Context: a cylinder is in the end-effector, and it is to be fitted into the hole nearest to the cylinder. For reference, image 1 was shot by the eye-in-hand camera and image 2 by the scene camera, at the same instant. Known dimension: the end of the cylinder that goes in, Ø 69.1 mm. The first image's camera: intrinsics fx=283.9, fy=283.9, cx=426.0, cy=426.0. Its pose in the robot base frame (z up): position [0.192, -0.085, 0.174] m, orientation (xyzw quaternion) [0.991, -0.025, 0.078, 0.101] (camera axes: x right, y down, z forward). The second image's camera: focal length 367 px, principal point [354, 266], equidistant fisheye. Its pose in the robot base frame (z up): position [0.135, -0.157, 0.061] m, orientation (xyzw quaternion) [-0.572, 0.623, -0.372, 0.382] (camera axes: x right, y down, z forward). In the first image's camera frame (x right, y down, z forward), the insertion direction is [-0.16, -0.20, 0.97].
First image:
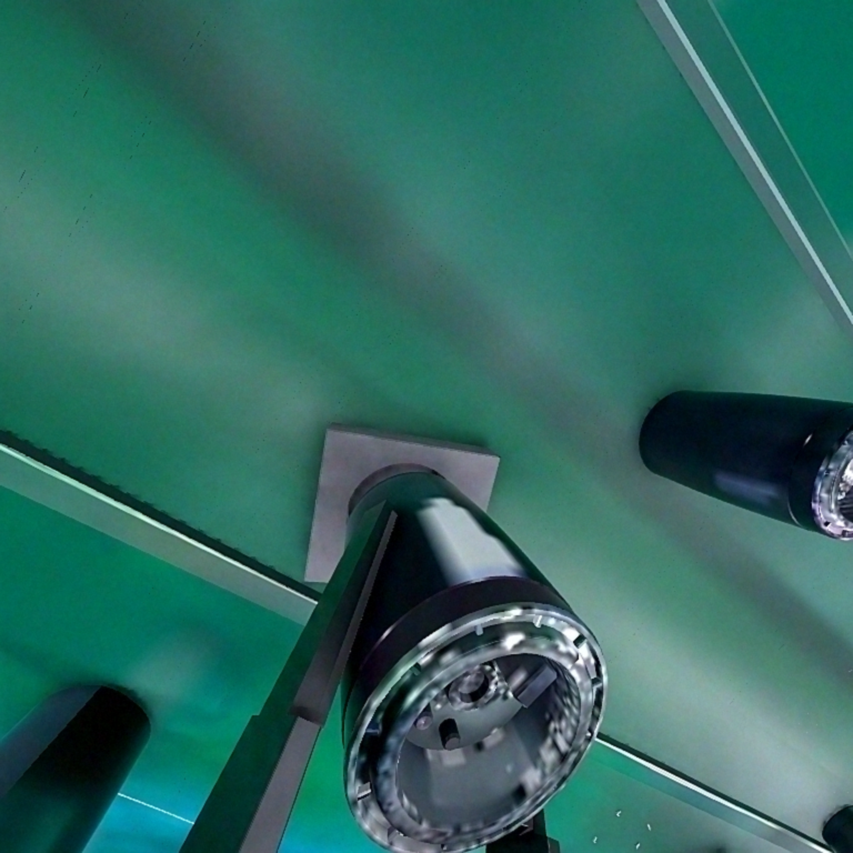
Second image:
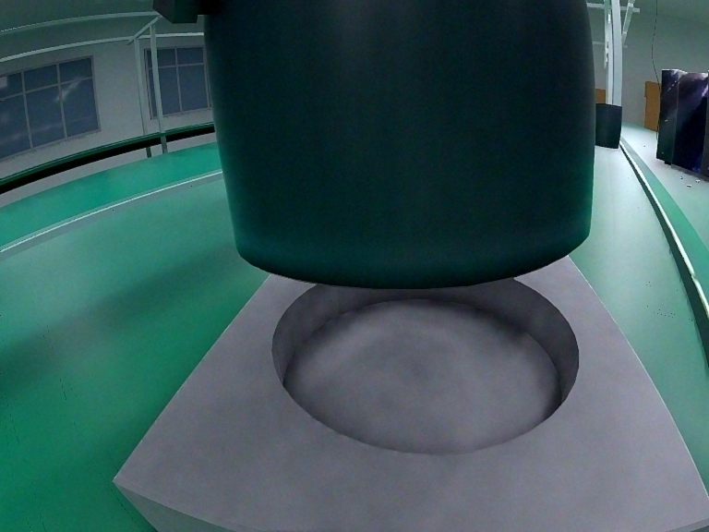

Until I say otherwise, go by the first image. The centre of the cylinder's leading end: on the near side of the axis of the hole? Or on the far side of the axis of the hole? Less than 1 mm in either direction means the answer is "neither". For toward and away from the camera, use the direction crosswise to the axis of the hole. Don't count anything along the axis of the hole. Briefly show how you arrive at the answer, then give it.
The first image: leading end at [411, 533], hole at [404, 517]
The second image: leading end at [412, 220], hole at [427, 325]
Let g be the gap along the axis, d the offset away from the first image's camera, and s the offset to the right in the first image
s ≈ 2.6 mm
In the first image it looks 9.0 mm out along the axis: 0.49 g + 0.87 d - 0.01 s = 9.0
In the second image it looks 20.7 mm out along the axis: 0.82 g + 0.21 d + 0.53 s = 20.7
Solving: g = 24.4 mm, d = -3.4 mm
So: Near side

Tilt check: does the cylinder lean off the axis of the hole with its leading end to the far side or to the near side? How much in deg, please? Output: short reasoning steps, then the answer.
Leading end at [411, 533]
50 mm back along its center line: [439, 603]
If it were straight, that would be at [426, 610]
The difference has a component of 2.9 px to the near side
At about 2.29 px/mm, that's 2.9 / 2.29 = 1.3 mm
Its rear end leans asin(1.3 / 50) = 1° that way, so its leading end points to the far side
So: Far side, 1°

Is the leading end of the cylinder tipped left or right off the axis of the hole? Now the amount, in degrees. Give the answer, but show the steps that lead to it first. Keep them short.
Leading end at [411, 533]
50 mm back along its center line: [439, 603]
If it were straight, that would be at [426, 610]
The difference has a component of 14.0 px right
At about 2.75 px/mm, that's 14.0 / 2.75 = 5.1 mm
Its rear end leans asin(5.1 / 50) = 6° that way, so its leading end points left
So: Left, 6°

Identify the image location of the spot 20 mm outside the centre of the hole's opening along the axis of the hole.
[407, 535]

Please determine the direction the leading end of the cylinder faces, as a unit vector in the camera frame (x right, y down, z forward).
[-0.25, -0.15, 0.95]

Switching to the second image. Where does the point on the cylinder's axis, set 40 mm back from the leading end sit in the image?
[396, 21]

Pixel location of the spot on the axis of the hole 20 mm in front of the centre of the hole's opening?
[431, 243]

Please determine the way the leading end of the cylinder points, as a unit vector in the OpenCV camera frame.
[0.09, 0.94, 0.34]

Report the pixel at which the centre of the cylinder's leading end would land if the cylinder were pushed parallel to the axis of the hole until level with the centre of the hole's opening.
[410, 321]

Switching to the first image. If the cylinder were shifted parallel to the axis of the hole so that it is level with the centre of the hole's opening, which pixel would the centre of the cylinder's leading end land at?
[407, 511]
